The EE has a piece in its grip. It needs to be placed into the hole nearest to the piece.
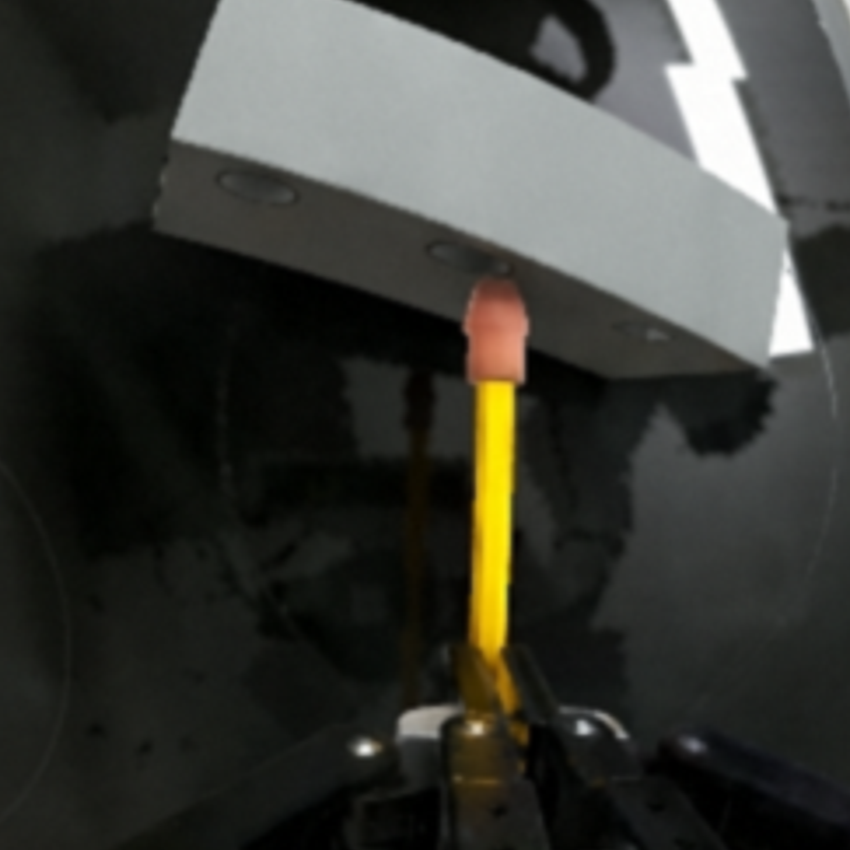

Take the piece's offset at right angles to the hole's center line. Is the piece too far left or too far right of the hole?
right

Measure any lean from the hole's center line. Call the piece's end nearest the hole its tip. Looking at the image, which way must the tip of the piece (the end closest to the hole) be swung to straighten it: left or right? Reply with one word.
right

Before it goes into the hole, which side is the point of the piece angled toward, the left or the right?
It's angled toward the left.

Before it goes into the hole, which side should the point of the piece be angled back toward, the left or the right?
It should be angled back toward the right.
